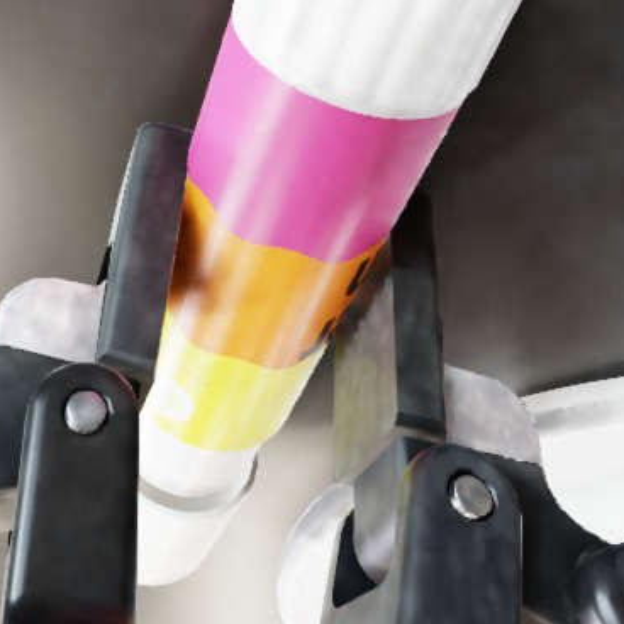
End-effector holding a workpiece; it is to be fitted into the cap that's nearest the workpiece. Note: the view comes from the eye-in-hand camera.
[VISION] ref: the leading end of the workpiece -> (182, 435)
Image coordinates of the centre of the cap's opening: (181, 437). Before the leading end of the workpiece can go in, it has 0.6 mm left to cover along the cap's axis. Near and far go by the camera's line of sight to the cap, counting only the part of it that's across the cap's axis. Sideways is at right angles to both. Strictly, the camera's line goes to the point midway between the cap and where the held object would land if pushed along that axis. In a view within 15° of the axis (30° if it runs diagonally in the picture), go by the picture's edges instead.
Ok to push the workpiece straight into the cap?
Yes. It's lined up and straight, so slide it straight in.
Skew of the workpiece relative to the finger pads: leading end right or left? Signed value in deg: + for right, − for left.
-0.1
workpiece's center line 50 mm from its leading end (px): (258, 256)
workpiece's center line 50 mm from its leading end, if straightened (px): (267, 261)
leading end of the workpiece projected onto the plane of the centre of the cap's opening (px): (181, 437)
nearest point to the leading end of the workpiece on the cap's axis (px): (182, 436)
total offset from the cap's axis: 0.0 mm
